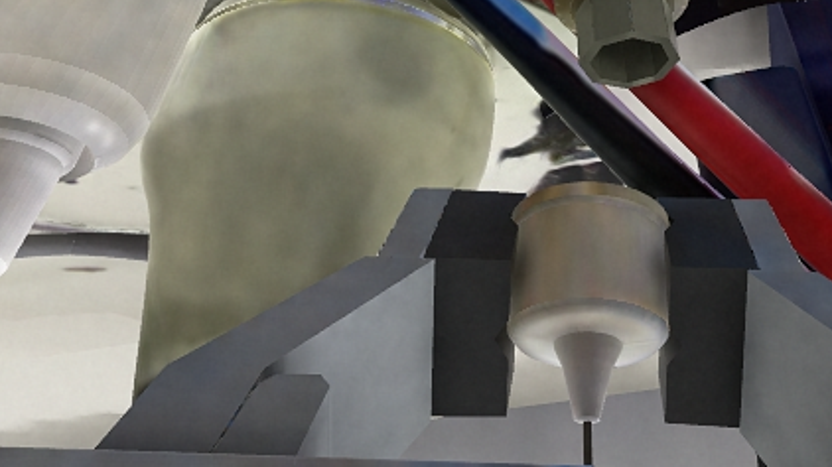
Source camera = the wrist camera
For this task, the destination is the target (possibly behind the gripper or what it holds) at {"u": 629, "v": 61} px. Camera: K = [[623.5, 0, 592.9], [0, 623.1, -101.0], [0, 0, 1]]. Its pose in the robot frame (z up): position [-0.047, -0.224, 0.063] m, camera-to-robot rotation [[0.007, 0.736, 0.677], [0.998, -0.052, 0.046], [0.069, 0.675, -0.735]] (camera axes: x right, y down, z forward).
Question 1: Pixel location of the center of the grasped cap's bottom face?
[589, 225]

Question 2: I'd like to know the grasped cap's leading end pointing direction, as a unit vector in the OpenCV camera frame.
[0.01, -0.58, 0.81]

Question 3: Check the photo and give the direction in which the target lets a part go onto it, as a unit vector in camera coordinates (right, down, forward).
[-0.07, -0.68, 0.73]

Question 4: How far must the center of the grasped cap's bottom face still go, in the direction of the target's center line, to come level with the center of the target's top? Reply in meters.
0.0171 m

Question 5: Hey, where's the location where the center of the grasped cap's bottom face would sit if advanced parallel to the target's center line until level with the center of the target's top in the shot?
[582, 99]

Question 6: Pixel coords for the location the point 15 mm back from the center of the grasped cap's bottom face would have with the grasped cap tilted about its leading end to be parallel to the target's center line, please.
[598, 374]

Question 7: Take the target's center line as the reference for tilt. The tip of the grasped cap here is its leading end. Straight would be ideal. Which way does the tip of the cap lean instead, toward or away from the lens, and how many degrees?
Away from the lens, 7.2°

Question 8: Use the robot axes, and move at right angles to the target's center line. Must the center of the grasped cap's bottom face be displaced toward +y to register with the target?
Yes

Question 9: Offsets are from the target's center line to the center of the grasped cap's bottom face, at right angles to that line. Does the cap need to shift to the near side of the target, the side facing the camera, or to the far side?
near

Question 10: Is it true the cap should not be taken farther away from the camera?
Yes

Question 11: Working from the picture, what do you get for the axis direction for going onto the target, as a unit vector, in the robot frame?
[0.00, 0.00, -1.00]

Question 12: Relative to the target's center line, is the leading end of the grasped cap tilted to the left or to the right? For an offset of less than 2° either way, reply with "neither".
Right

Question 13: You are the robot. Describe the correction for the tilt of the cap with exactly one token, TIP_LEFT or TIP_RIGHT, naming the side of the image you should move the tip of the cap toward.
TIP_LEFT

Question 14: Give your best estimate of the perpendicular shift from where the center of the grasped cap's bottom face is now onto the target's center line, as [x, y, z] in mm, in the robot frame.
[-9.1, 6.6, 0.0]

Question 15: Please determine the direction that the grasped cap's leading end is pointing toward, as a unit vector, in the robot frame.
[0.12, 0.08, -0.99]
